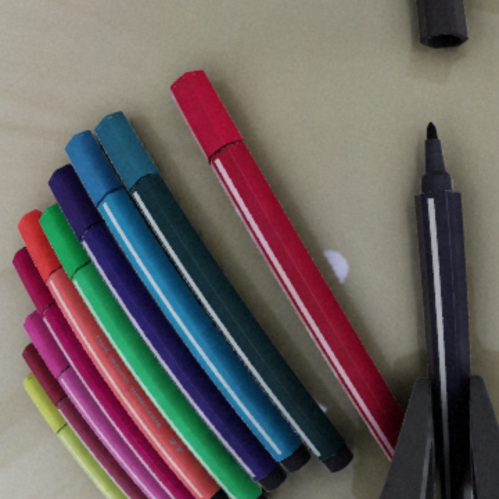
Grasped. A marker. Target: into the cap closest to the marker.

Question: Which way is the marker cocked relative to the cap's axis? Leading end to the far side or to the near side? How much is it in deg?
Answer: 1° to the far side
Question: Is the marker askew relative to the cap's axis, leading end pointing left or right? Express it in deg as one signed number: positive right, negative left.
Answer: -1
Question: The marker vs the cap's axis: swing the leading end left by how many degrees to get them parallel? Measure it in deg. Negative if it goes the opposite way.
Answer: -1
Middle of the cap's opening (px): (444, 41)
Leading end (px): (430, 121)
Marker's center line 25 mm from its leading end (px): (439, 224)
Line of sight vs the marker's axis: 77°
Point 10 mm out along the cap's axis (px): (448, 77)
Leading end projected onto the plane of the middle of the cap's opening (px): (422, 41)
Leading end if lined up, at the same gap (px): (452, 120)
